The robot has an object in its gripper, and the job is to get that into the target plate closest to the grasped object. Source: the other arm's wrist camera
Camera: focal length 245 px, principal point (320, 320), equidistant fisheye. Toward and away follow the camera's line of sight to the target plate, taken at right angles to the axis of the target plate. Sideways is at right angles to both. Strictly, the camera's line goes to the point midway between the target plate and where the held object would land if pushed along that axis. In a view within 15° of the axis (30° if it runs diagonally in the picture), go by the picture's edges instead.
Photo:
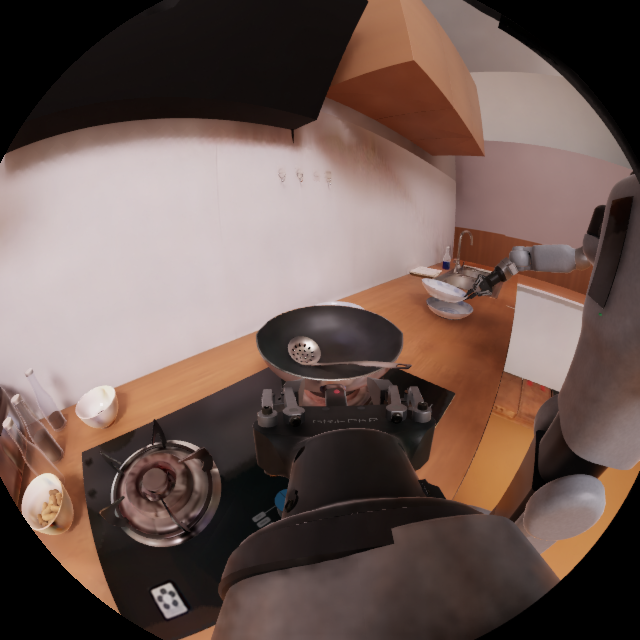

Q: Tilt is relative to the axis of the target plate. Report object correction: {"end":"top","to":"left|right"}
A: {"end":"top","to":"left"}
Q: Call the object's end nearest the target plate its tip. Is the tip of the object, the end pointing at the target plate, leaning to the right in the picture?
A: No
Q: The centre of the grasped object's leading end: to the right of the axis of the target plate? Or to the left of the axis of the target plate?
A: left
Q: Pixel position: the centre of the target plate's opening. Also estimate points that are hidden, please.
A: (449, 304)
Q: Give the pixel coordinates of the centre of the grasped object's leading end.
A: (442, 296)
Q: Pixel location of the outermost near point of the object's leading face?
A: (441, 300)
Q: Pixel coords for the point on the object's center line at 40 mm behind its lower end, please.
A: (445, 287)
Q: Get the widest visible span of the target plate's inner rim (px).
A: 47 px
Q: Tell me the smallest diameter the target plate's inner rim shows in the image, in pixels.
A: 15 px
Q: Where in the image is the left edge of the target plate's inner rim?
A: (426, 299)
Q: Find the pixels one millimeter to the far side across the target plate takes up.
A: 0.1
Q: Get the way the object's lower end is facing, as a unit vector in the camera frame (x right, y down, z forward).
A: [-0.15, 0.89, 0.44]
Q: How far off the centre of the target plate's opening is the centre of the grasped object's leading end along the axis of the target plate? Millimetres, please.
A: Hard to tell from this far: about 0 to 94 mm. A closer look would settle it.
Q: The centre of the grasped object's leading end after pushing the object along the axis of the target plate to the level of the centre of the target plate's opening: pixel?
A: (441, 302)
